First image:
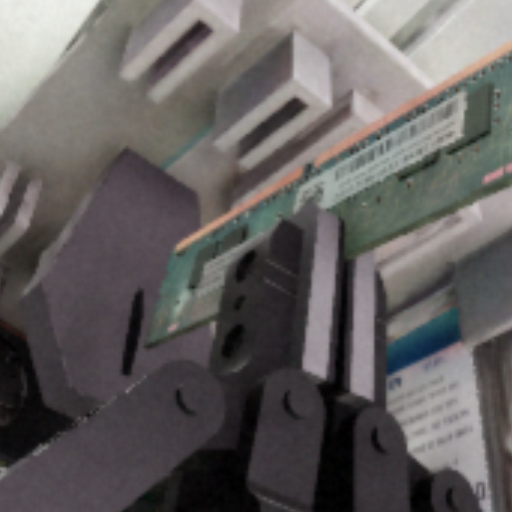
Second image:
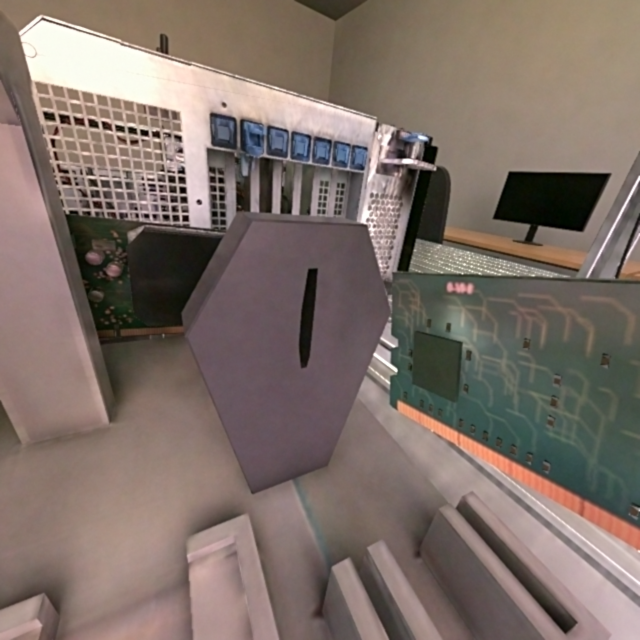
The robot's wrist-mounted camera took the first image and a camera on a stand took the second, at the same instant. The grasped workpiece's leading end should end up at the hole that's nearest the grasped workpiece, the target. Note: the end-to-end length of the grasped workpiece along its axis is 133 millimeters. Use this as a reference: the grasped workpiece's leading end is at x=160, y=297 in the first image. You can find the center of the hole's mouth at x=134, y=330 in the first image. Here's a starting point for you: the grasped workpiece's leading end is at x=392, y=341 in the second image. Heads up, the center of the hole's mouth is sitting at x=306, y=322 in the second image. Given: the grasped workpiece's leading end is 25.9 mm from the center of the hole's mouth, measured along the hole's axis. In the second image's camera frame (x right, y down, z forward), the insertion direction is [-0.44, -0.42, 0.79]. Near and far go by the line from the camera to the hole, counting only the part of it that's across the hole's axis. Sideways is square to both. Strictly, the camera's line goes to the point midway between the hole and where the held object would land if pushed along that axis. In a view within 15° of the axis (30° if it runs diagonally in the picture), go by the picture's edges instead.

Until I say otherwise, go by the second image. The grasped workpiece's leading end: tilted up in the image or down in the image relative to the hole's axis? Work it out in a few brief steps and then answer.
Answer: Leading end at x=392, y=341
30 mm back along its center line: x=561, y=394
If it were straight, that would be at x=535, y=448
The difference has a component of 55.9 px up in the image
At about 7.5 px/mm, that's 55.9 / 7.5 = 7.5 mm
Its rear end leans asin(7.5 / 30) = 14° that way, so its leading end points down in the image
Final answer: Down

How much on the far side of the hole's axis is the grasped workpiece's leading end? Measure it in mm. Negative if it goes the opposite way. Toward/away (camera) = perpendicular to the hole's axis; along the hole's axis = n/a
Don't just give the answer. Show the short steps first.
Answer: The second image: leading end at x=392, y=341, hole at x=306, y=322
The first image: leading end at x=160, y=297, hole at x=134, y=330
Let g be the gap along the axis, d the offset away from the second image's camera, and s the offset downward in the second image
s ≈ -10.6 mm
In the second image it looks 16.1 mm out along the axis: 0.59 g + 0.8 d + 0.09 s = 16.1
In the first image it looks -3.3 mm across the axis (down is positive): -0.99 d + 0.11 s = -3.3
Solving: g = 26.0 mm, d = 2.2 mm
Final answer: 2.2
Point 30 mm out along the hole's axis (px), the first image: x=197, y=286
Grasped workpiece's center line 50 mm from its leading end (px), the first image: x=269, y=238
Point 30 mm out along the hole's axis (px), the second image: x=366, y=385
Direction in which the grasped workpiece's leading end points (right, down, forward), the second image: [-0.53, -0.17, 0.83]
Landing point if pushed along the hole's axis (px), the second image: x=335, y=299
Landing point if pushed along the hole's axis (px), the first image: x=106, y=335
